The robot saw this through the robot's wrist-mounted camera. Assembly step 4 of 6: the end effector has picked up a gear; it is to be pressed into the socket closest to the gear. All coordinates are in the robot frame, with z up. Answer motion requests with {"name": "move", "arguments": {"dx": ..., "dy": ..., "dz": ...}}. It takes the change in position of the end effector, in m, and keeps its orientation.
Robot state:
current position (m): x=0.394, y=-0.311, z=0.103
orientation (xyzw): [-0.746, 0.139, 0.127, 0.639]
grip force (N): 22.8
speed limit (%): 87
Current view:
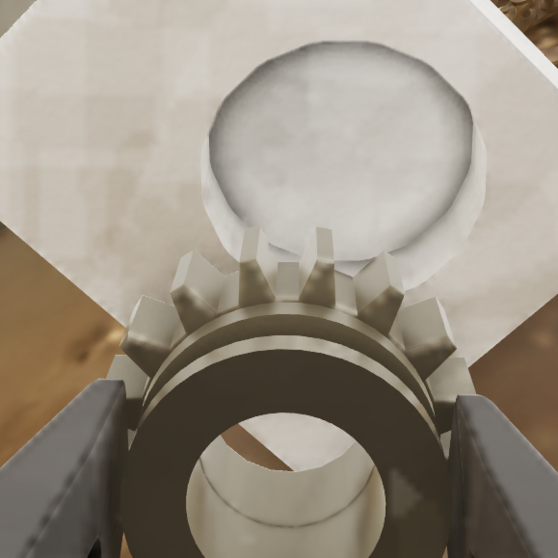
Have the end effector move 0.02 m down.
{"name": "move", "arguments": {"dx": 0.000, "dy": 0.000, "dz": -0.020}}
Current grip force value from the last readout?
22.8 N
